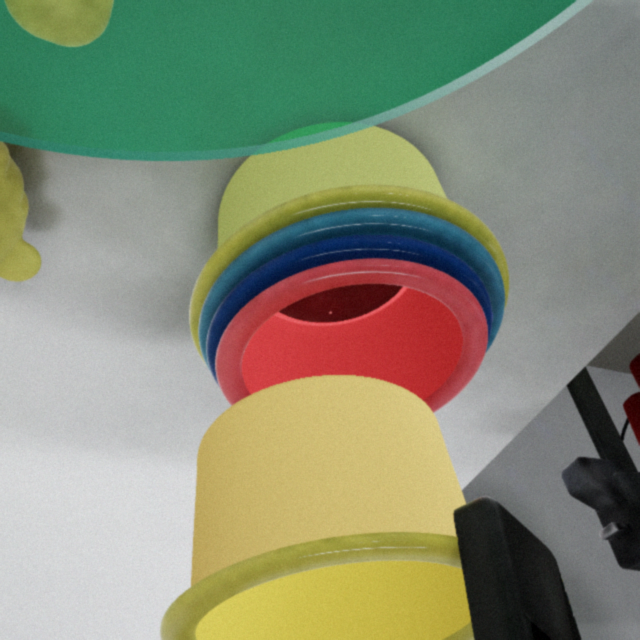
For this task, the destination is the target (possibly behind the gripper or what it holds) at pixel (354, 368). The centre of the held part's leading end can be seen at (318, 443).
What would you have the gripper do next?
Move the held part 11 mm right and 5 mm away from the camera. Then guide it straight in.
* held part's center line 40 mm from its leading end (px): (345, 628)
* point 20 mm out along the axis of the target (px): (367, 435)
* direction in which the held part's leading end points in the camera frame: [-0.12, -0.71, 0.69]
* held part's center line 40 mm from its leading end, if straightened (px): (344, 629)
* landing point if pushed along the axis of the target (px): (307, 364)
